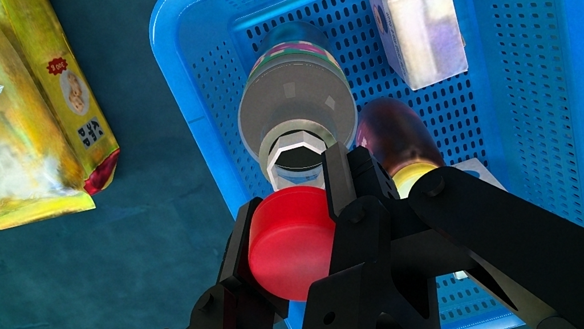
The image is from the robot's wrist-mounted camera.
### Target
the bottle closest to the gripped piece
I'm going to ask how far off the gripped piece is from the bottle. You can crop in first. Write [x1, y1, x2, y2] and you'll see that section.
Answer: [200, 60, 400, 260]
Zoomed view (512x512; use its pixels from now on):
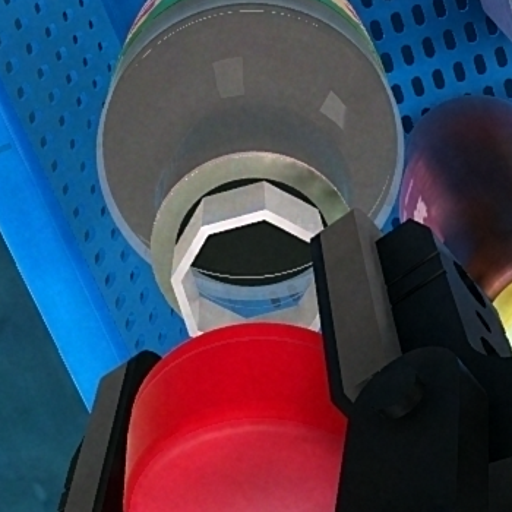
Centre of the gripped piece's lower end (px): (263, 432)
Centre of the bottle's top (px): (255, 288)
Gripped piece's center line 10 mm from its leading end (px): (262, 490)
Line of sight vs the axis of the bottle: 25°
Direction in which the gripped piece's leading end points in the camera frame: [0.03, -0.51, 0.86]
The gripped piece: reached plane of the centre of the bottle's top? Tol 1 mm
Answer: No
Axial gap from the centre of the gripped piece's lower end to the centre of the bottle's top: 42.4 mm
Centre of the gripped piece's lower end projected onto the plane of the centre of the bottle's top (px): (257, 279)
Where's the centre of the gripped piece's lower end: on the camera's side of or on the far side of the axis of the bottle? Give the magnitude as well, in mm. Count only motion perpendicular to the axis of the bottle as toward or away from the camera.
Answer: Camera's side, 1.5 mm
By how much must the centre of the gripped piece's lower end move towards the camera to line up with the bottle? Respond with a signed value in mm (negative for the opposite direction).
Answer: -1.5
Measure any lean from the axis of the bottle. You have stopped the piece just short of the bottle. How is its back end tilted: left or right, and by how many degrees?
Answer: Left, 2°
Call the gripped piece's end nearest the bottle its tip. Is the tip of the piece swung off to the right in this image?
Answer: Yes.
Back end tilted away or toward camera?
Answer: away
